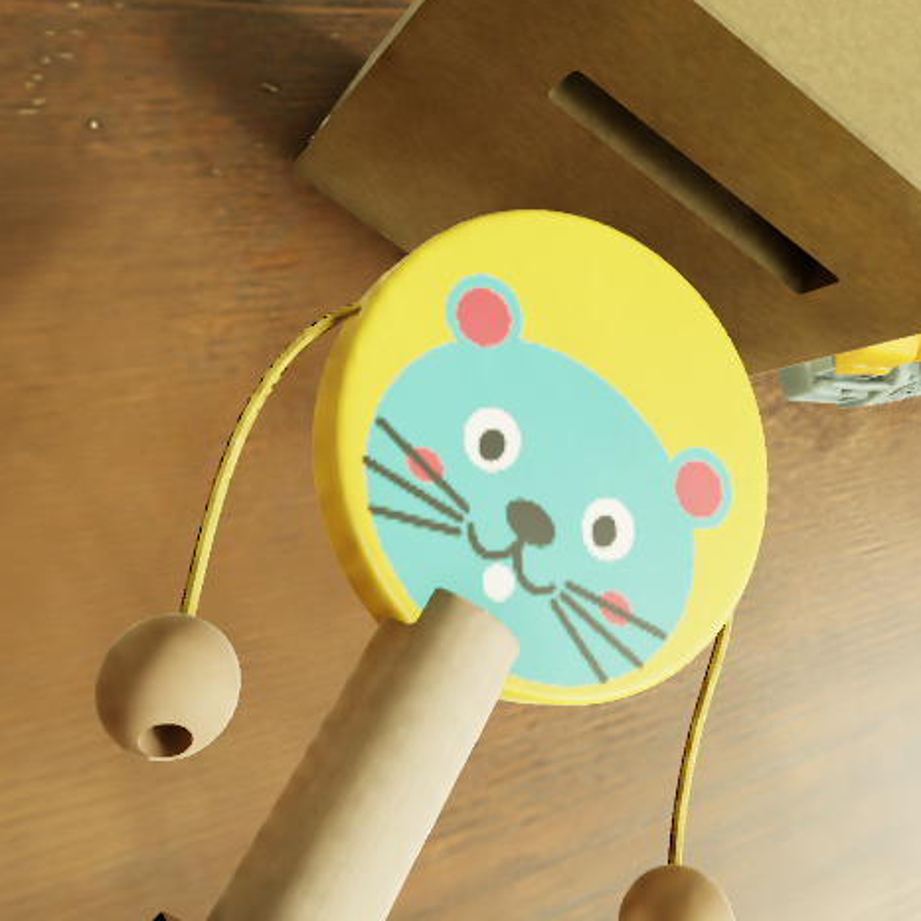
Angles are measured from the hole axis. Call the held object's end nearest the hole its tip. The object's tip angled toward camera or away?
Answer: away
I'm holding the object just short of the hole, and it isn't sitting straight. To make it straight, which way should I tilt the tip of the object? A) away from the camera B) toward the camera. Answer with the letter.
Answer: B
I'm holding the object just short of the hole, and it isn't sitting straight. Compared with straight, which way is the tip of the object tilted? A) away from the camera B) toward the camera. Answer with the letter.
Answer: A
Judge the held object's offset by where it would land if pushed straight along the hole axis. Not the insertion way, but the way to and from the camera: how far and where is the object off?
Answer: 2.4 mm too close to the camera
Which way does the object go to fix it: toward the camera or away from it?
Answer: Away from the camera, 2.4 mm.
